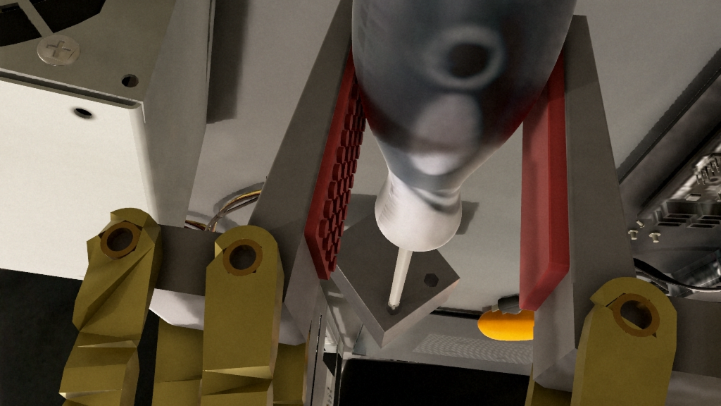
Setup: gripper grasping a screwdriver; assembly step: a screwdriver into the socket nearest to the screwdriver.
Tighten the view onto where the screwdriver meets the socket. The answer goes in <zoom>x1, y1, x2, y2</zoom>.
<zoom>340, 250, 440, 350</zoom>
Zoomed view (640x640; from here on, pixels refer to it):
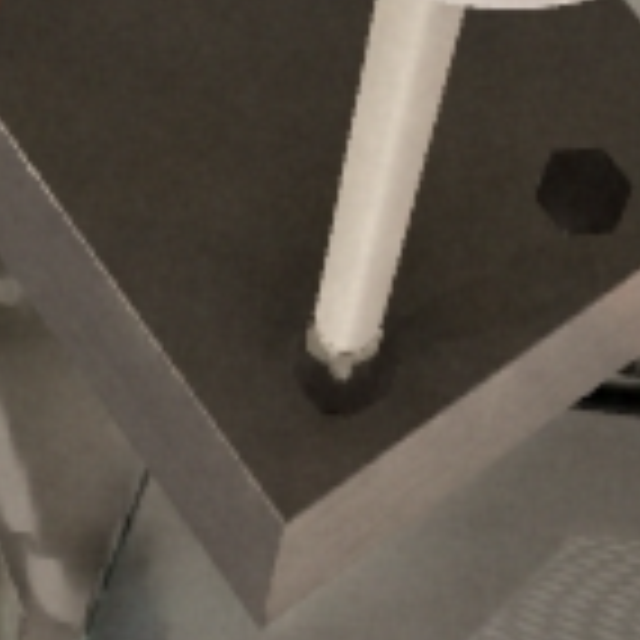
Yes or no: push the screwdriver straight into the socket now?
Yes. It's lined up and straight, so push it straight in.
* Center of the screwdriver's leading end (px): (337, 360)
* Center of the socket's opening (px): (343, 361)
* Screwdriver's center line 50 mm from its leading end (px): (374, 188)
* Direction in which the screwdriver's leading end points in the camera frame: [0.00, 0.44, 0.90]
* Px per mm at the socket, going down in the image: 11.2
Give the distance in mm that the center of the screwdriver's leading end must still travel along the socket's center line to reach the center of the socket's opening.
Unclear from nearly end-on: about 0 to 23 mm. A look from the side would help.
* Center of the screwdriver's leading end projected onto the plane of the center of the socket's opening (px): (337, 362)
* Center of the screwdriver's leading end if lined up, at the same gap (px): (343, 359)
